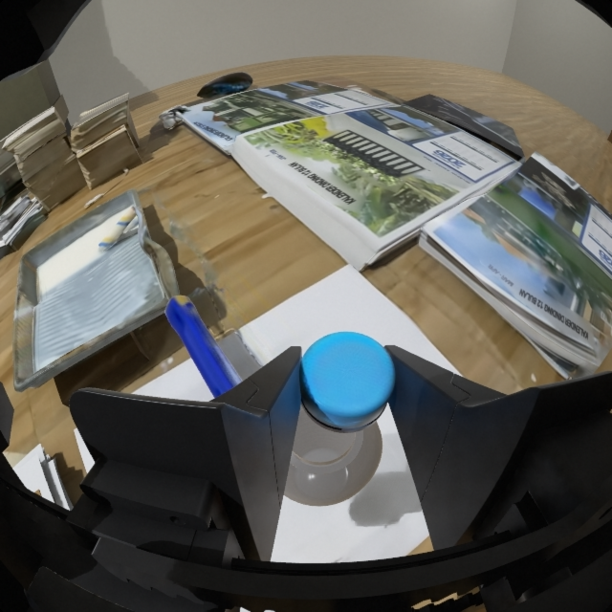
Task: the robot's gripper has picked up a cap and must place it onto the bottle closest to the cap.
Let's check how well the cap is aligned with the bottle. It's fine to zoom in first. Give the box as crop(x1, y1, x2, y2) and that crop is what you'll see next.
crop(190, 250, 440, 500)
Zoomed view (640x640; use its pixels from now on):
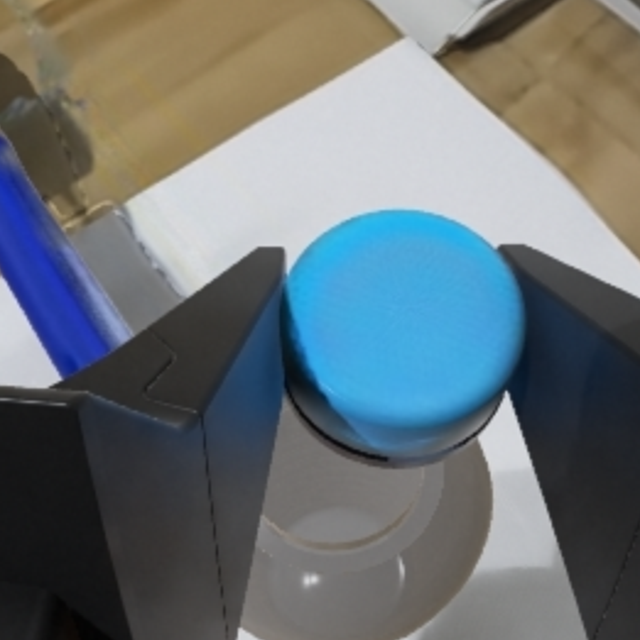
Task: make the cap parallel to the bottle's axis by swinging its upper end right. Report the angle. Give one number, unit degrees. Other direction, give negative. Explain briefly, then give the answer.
Bottom at (393, 361)
10 mm back along its center line: (402, 328)
If it were straight, that would be at (401, 337)
The difference has a component of 1.1 px right
At about 7.77 px/mm, that's 1.1 / 7.77 = 0.1 mm
Its upper end leans asin(0.1 / 10) = 1° that way, so its bottom points left
Final answer: -1
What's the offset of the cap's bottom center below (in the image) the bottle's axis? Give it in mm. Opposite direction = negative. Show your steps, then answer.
Bottom at (393, 361), bottle at (332, 453)
Gap along the axis ≈ 4.7 mm
Pushed straight on, it lands at (390, 370)
Its miss has a component of 80.9 px up in the image
Scale that way ≈ 6.7 px/mm
Offset = 80.9 / 6.7 = 12.1 mm
Final answer: -12.1
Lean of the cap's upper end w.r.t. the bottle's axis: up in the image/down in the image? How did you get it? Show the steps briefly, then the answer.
Bottom at (393, 361)
10 mm back along its center line: (402, 328)
If it were straight, that would be at (401, 337)
The difference has a component of 8.9 px up in the image
At about 7.29 px/mm, that's 8.9 / 7.29 = 1.2 mm
Its upper end leans asin(1.2 / 10) = 7° that way, so its bottom points down in the image
Final answer: up
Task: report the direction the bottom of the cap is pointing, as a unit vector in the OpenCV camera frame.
[0.00, 0.66, 0.75]
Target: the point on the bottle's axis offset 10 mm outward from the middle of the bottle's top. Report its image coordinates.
(335, 438)
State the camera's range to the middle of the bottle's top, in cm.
10.9 cm
